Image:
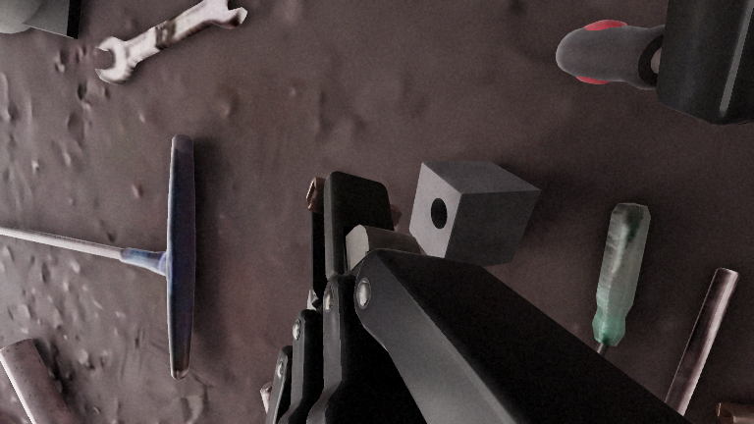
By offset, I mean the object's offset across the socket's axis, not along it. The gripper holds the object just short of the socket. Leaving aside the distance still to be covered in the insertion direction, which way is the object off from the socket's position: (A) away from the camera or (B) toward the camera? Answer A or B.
B
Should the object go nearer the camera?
No
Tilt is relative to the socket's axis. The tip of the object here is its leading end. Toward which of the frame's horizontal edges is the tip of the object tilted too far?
Toward the bottom edge
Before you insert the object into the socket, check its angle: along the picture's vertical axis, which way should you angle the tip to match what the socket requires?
Up
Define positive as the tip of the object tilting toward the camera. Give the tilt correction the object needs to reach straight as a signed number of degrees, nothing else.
6
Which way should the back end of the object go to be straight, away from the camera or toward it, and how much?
Away from the camera, 6 degrees.
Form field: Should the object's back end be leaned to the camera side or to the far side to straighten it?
The back end should be leaned 6° to the far side.
